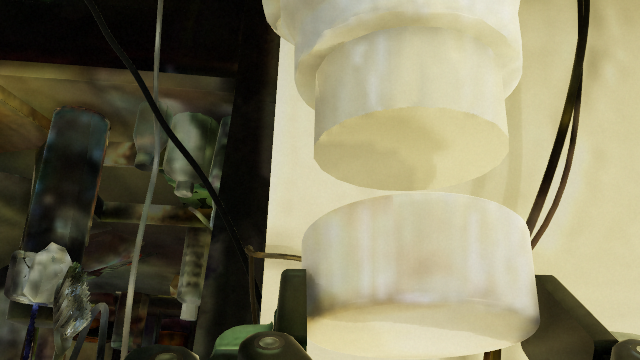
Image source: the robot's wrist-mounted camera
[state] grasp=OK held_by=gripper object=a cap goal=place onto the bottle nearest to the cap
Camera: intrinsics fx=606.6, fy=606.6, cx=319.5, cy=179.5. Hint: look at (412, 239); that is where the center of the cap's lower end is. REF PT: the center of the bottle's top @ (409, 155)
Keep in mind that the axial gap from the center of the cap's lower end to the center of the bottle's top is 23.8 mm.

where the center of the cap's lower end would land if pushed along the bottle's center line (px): (409, 162)

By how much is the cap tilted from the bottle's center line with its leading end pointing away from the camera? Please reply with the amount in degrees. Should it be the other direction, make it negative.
5

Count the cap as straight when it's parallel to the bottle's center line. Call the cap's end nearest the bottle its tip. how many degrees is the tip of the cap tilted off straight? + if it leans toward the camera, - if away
-5°
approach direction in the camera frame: [0.02, -0.92, 0.39]
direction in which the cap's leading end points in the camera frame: [0.01, -0.88, 0.47]
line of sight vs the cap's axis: 68 deg
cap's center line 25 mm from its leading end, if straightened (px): (416, 330)

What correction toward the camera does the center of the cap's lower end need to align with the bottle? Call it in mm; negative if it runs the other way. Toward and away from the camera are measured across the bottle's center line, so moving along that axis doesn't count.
4.7

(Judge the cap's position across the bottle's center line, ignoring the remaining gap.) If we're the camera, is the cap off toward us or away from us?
away from us
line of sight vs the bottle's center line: 65 deg
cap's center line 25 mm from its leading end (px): (418, 329)

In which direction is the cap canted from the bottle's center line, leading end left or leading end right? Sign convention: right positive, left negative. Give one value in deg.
-1

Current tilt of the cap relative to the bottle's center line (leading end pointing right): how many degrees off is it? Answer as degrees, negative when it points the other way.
-1
